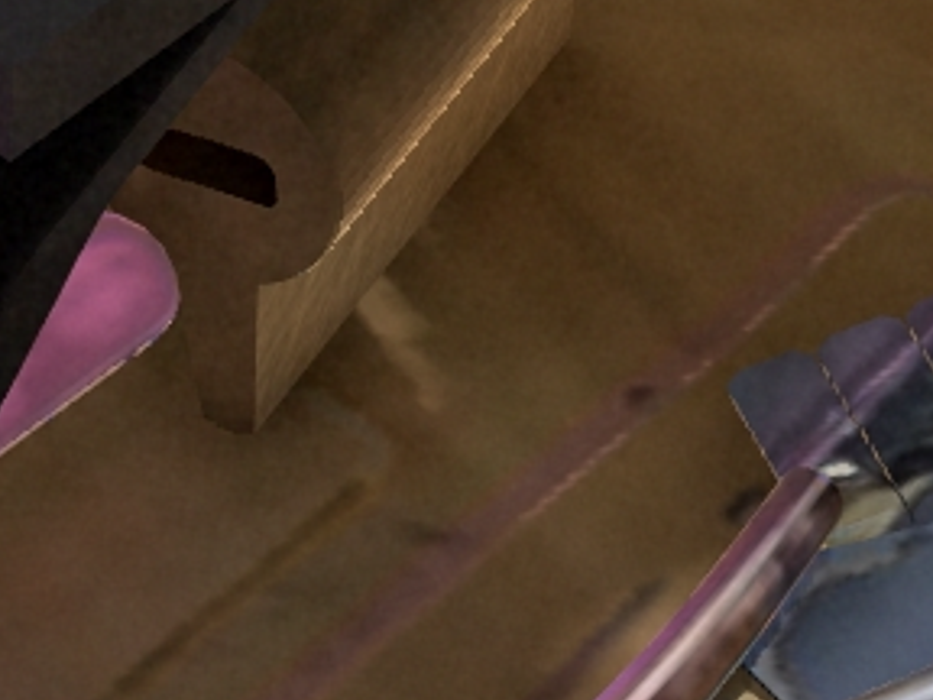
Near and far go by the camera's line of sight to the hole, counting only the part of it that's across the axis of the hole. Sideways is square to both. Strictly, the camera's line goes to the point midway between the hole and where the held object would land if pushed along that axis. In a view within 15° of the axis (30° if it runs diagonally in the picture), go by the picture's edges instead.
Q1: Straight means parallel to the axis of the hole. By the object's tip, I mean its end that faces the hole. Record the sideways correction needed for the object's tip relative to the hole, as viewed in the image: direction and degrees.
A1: Left, 11.0°
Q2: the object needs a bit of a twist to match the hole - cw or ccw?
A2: ccw
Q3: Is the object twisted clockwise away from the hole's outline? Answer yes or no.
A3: Yes
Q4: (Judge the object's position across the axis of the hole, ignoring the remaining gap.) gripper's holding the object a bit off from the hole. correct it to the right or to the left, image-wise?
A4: to the left
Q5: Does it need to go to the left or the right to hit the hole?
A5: left
